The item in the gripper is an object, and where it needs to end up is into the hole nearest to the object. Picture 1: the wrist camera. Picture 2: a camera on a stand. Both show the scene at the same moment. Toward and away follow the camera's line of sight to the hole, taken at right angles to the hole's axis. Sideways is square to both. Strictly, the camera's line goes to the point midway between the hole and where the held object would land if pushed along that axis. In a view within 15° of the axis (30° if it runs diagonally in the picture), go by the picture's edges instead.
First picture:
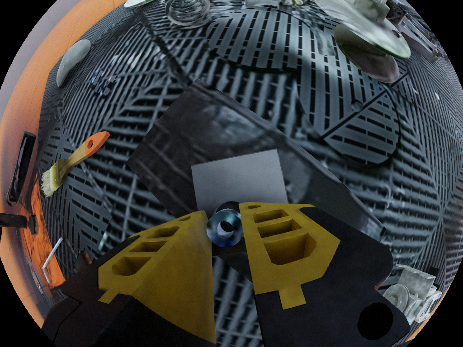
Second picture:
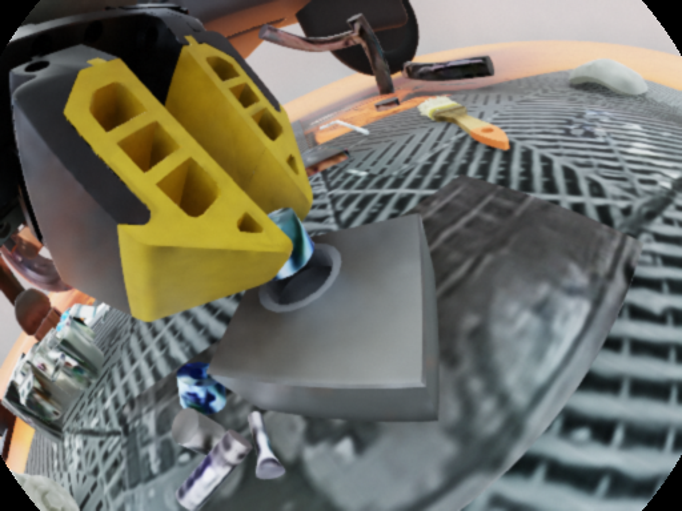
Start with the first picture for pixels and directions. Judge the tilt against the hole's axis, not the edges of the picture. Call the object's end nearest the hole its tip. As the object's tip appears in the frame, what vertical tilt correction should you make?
Tip tilted down
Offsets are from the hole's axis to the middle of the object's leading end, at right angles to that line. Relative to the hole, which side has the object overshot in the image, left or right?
Left
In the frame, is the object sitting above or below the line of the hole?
Below
